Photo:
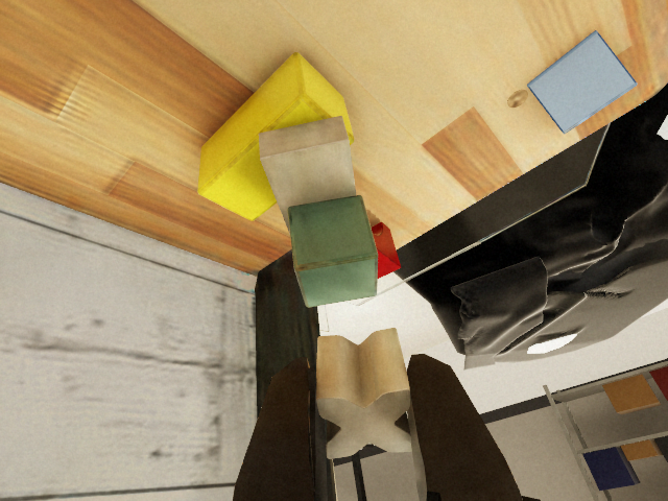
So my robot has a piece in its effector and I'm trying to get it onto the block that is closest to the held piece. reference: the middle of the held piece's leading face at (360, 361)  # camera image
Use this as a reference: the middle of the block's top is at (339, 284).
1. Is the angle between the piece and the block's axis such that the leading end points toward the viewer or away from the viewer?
away

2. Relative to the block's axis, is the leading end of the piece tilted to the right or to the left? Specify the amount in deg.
right, 4.0°

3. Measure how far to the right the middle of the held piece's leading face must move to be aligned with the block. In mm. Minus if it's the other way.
-2

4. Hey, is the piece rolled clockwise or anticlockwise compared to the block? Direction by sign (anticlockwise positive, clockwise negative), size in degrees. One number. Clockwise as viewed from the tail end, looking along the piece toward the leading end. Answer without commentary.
0.3

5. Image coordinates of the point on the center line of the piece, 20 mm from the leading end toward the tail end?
(365, 412)

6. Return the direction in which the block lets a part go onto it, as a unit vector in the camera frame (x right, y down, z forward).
[-0.15, -0.81, 0.57]

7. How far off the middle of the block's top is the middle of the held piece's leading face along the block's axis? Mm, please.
29 mm

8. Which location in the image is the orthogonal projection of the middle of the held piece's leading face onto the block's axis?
(353, 362)

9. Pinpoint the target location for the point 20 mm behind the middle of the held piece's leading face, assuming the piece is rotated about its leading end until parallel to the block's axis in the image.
(372, 427)

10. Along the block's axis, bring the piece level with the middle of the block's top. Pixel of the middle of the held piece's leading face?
(345, 283)
